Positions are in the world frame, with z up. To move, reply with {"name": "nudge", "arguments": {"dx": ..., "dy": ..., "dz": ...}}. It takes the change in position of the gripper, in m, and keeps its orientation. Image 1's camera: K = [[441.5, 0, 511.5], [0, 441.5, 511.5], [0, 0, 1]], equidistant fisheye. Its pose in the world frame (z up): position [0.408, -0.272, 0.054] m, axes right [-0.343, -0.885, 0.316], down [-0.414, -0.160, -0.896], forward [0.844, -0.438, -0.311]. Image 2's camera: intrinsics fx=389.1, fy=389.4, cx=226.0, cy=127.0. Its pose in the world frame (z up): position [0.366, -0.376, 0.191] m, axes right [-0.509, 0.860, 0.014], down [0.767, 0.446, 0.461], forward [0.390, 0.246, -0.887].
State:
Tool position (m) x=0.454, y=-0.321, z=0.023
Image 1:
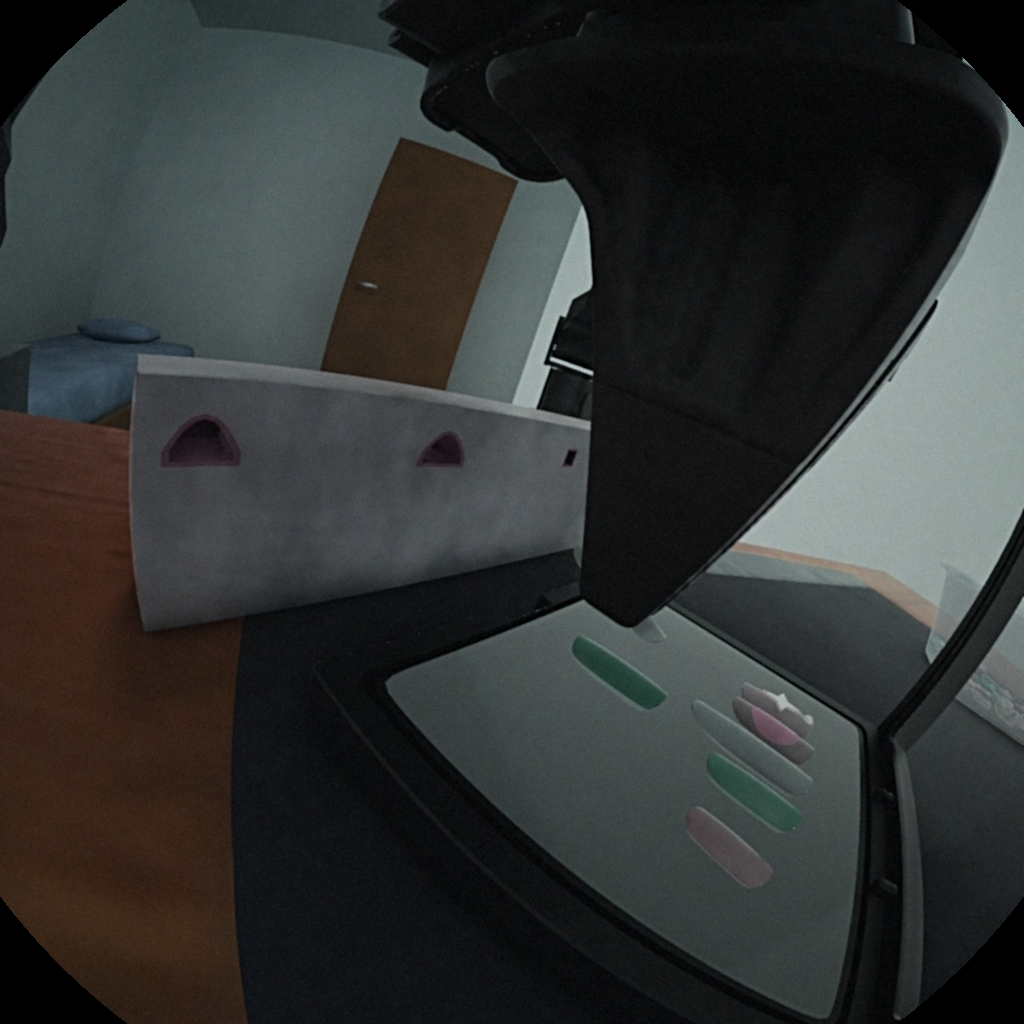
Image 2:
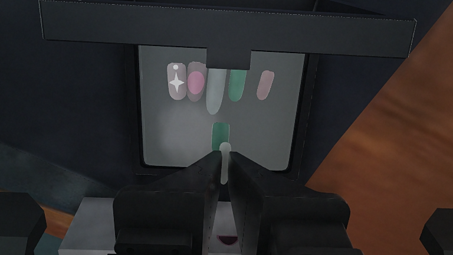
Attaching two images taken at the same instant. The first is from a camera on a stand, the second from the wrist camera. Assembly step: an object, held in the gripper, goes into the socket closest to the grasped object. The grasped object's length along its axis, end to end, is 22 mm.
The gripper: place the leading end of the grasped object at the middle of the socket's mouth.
{"name": "nudge", "arguments": {"dx": 0.027, "dy": 0.019, "dz": 0.005}}
